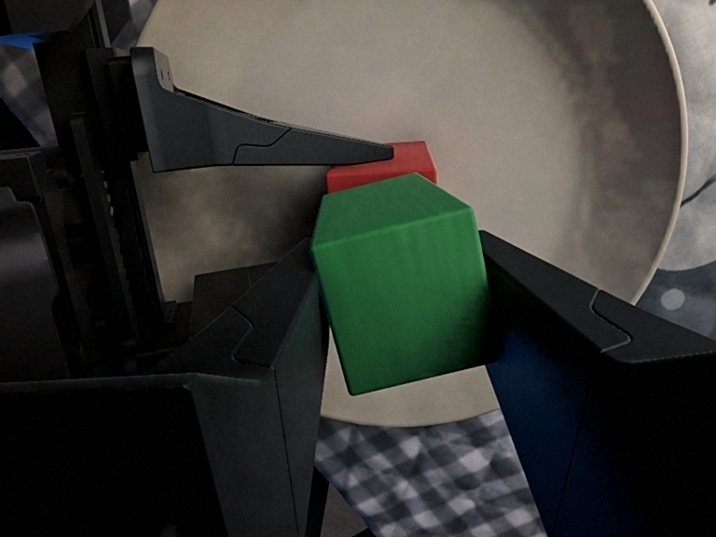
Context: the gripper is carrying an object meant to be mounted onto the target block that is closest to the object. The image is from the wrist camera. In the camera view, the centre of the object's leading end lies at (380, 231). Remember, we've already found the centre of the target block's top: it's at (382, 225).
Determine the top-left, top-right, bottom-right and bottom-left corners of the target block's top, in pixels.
(323, 174), (437, 167), (439, 274), (333, 278)
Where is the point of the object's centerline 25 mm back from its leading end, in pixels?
(387, 250)
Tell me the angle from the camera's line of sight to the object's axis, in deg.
11.5
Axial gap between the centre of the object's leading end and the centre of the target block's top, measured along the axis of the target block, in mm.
3.8 mm
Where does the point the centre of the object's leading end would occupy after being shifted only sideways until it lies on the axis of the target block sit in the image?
(382, 229)
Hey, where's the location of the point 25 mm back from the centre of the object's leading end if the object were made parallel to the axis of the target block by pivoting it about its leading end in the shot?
(376, 261)
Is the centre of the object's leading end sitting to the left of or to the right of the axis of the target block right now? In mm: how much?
0.5 mm left
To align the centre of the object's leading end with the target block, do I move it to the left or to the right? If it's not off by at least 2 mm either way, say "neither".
neither
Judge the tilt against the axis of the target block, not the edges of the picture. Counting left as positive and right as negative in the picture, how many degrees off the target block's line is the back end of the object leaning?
-5.5°
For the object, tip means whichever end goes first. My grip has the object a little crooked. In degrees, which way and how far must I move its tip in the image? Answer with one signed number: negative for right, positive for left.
-5.5°
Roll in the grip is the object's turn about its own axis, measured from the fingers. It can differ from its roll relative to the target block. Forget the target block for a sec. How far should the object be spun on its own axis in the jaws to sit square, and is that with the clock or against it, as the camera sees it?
11.3 degrees with the clock
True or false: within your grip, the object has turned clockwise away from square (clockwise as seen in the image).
False
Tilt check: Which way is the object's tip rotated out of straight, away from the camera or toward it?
The tip is rotated 7.0° away from the camera.
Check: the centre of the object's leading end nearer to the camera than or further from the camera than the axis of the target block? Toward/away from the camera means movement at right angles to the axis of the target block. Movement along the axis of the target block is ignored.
Further
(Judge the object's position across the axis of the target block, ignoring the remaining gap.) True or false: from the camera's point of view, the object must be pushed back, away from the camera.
False
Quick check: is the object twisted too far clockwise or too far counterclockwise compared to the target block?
counterclockwise
